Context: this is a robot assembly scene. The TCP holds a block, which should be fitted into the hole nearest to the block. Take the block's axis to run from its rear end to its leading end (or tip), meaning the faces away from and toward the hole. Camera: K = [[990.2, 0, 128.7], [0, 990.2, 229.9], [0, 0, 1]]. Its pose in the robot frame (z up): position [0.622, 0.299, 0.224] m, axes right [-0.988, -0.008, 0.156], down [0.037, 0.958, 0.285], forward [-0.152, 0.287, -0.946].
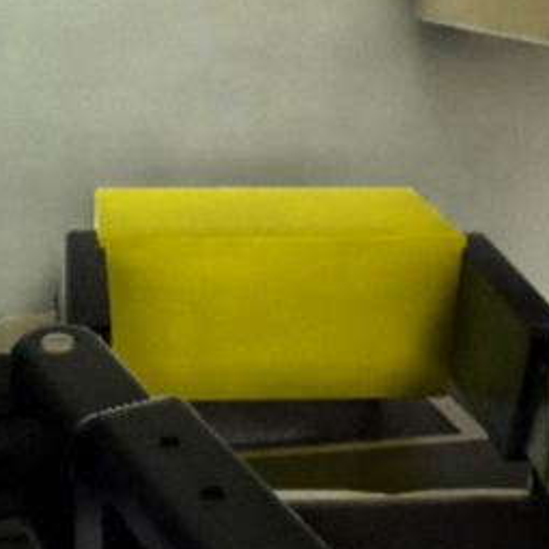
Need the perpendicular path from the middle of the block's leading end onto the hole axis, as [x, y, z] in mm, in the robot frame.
[-0.1, 0.0, 0.3]

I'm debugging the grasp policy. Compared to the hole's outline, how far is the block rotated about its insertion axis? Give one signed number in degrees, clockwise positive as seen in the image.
7°

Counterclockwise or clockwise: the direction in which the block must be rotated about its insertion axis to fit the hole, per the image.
counterclockwise

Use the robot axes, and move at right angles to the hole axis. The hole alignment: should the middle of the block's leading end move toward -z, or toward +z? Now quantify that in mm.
0.3 mm +z

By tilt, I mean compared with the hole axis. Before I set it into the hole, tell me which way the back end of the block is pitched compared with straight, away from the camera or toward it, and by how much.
Toward the camera by 2°

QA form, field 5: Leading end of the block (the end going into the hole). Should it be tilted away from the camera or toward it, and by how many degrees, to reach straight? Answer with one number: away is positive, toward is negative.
-2°

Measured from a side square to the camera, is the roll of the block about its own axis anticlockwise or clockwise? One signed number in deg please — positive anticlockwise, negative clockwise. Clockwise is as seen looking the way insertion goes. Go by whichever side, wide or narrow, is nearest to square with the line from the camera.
12
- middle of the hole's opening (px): [258, 403]
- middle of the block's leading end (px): [259, 362]
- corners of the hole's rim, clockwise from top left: [75, 376], [384, 355], [463, 433], [99, 462]
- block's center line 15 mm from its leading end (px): [263, 286]
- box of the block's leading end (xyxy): [94, 327, 447, 403]
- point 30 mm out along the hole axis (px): [266, 248]
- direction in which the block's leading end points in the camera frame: [-0.01, 0.95, 0.32]
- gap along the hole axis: 8.0 mm
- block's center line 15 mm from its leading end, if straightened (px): [263, 285]
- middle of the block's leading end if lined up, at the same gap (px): [260, 363]
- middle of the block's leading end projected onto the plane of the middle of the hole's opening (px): [257, 402]
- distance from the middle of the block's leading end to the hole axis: 0.4 mm
